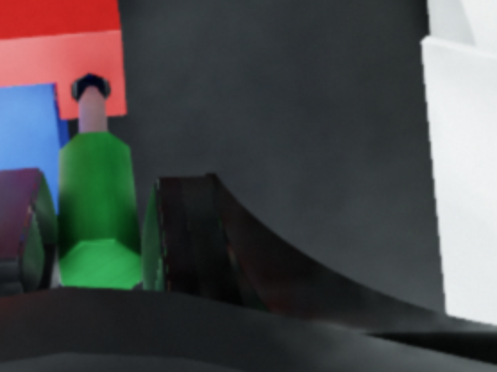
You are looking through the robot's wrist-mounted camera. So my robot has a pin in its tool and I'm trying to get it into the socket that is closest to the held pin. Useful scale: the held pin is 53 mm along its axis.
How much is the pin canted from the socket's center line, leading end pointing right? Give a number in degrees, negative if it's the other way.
0.3
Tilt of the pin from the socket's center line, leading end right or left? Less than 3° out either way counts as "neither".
neither
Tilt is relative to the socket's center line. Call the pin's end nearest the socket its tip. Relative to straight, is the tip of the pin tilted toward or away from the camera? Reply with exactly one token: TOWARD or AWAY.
AWAY
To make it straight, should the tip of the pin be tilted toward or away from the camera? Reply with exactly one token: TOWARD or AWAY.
TOWARD
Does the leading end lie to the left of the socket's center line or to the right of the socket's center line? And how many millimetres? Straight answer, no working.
right, 0.2 mm
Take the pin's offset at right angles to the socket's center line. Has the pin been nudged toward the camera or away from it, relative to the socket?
Toward it
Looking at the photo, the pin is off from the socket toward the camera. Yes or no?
Yes
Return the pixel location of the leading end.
(91, 90)
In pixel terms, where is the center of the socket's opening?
(90, 91)
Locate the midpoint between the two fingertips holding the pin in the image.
(99, 216)
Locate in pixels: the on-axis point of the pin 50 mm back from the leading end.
(99, 258)
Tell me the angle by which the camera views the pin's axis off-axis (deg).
34.0°
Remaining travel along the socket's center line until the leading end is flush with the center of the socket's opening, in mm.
2.0 mm
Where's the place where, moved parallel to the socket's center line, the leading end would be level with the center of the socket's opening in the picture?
(91, 85)
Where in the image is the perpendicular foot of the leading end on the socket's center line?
(90, 96)
